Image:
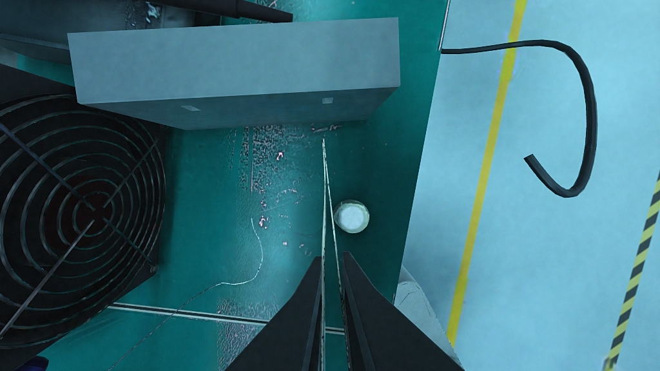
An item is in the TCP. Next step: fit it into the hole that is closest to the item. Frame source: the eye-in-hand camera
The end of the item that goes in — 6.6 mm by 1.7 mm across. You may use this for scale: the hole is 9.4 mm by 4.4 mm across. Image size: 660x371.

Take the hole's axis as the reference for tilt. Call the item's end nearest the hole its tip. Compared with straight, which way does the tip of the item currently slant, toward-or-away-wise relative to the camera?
Away from the camera

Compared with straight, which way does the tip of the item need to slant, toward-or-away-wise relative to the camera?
Toward the camera

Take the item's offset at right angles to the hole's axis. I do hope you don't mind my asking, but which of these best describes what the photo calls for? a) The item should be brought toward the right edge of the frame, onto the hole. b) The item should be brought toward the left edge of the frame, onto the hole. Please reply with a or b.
a
